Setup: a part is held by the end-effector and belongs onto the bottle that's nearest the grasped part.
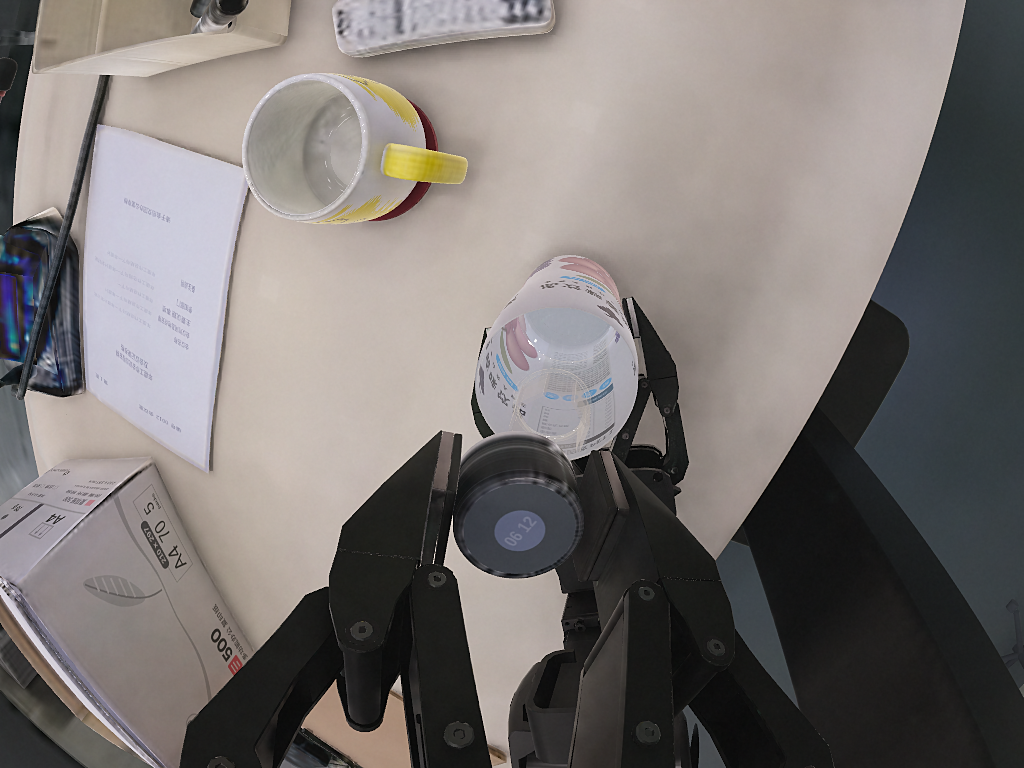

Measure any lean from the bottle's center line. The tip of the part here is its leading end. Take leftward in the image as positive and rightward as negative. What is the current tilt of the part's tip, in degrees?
12°

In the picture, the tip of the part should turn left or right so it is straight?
right

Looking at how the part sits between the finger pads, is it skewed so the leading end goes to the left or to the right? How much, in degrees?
Left, 1°

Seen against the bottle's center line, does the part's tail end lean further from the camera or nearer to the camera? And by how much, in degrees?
Nearer, 5°

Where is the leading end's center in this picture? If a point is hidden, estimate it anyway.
[513, 486]

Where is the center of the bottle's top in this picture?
[548, 429]

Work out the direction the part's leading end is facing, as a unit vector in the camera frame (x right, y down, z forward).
[-0.07, -0.33, 0.94]

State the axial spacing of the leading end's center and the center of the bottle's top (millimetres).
36.1 mm

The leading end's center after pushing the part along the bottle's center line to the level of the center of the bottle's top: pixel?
[530, 423]

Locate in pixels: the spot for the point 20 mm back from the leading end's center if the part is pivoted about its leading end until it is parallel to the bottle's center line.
[500, 534]
